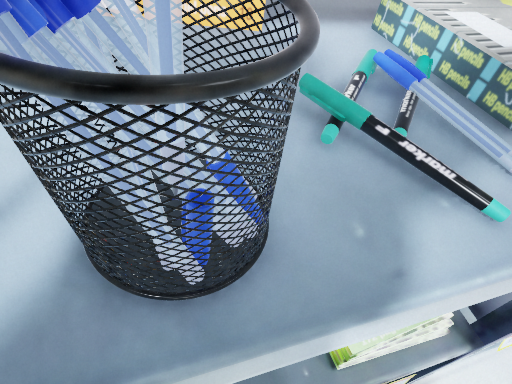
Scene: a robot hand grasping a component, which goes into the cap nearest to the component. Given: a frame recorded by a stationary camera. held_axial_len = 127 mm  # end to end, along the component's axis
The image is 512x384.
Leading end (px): [175, 196]
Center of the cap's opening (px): [200, 197]
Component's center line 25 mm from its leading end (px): [171, 134]
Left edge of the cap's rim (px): [188, 197]
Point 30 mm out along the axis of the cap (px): [202, 123]
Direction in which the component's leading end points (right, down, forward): [-0.13, 0.68, 0.72]
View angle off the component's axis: 42°
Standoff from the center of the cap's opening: 1 mm
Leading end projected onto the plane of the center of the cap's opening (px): [175, 199]

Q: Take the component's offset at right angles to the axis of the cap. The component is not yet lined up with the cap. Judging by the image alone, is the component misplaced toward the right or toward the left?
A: Toward the left

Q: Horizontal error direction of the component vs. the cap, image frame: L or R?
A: L

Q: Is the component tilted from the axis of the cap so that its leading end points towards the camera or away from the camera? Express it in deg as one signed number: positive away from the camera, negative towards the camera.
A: 0

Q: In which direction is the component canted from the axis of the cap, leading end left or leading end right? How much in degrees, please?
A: 1° right
